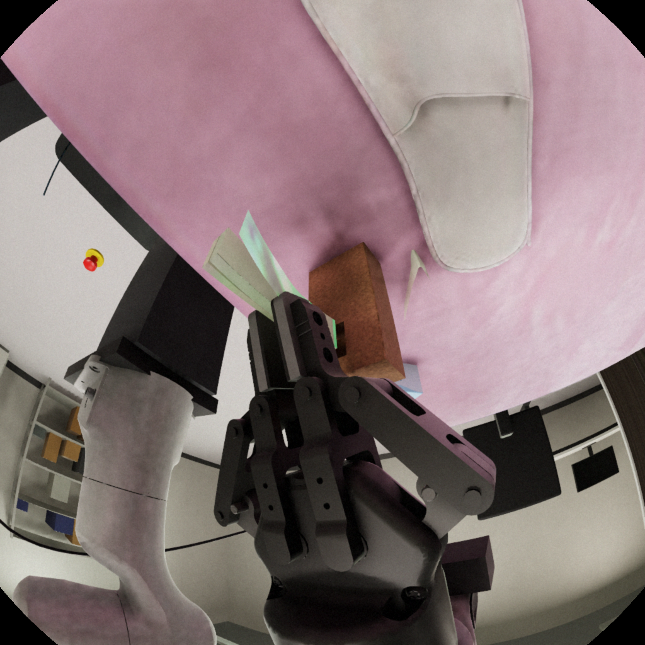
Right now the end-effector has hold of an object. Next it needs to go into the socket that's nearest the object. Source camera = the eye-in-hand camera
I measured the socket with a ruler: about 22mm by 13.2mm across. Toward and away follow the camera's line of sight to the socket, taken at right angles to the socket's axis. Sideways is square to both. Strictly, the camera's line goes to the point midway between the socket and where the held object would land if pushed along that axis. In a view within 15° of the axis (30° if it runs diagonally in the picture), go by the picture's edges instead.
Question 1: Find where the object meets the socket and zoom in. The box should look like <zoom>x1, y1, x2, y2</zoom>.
<zoom>230, 250, 380, 400</zoom>
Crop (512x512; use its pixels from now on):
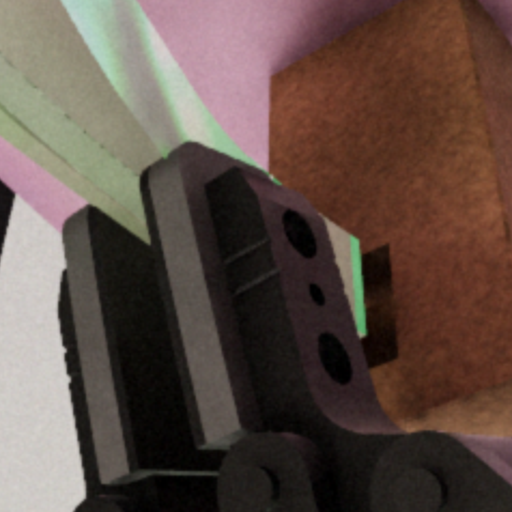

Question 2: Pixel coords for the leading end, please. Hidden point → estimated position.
[337, 298]

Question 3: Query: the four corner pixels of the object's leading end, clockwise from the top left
[311, 264], [359, 239], [366, 335], [315, 359]

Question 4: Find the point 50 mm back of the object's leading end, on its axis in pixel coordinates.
[107, 110]

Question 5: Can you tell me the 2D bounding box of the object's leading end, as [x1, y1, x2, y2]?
[311, 239, 366, 359]

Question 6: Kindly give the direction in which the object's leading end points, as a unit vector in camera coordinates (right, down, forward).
[0.60, 0.51, 0.62]

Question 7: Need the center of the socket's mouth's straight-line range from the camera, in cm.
15.4 cm

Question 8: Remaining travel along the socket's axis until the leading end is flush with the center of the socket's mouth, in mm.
2.8 mm

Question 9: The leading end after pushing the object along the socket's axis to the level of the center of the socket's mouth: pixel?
[348, 306]

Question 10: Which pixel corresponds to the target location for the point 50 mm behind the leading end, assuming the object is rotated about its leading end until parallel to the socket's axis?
[110, 113]

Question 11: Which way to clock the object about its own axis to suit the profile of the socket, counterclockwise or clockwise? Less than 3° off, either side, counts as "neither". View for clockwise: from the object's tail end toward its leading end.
neither

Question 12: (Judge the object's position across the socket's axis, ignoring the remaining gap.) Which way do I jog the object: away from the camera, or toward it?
toward

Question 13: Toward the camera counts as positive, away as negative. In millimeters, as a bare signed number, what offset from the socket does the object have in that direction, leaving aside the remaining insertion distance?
-2.8

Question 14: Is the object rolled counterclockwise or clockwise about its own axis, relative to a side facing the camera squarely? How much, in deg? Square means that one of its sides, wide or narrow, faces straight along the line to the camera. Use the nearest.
Clockwise, 35.6°
